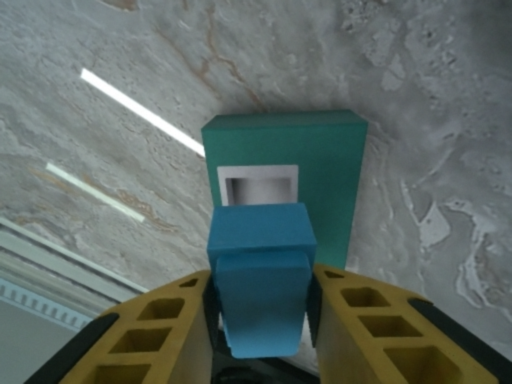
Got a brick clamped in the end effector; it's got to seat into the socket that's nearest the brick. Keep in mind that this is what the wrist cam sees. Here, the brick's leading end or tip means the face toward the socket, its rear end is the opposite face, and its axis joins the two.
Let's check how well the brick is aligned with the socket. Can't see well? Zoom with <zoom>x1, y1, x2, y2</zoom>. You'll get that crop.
<zoom>130, 80, 410, 360</zoom>
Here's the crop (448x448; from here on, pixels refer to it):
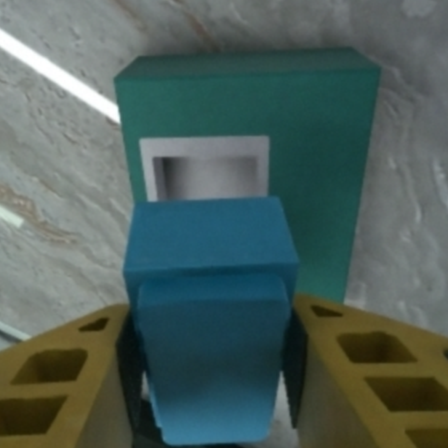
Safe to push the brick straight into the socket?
Not yet. Tilt the brick's rear end 7 degrees left and 7 degrees to the near side, pivoting on its leading end. Shift the brick 1.7 mm left and 11.8 mm to the far side. Then guide it straight in.
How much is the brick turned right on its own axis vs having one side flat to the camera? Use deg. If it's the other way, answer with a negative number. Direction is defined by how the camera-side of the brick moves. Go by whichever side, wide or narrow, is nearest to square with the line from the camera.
1
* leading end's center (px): (209, 292)
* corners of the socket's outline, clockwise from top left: (151, 156), (257, 155), (256, 305), (171, 303)
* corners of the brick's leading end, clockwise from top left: (133, 201), (279, 195), (261, 355), (160, 360)
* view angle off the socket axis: 38 degrees
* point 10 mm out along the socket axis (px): (207, 256)
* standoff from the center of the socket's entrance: 38.5 mm
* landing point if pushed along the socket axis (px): (216, 212)
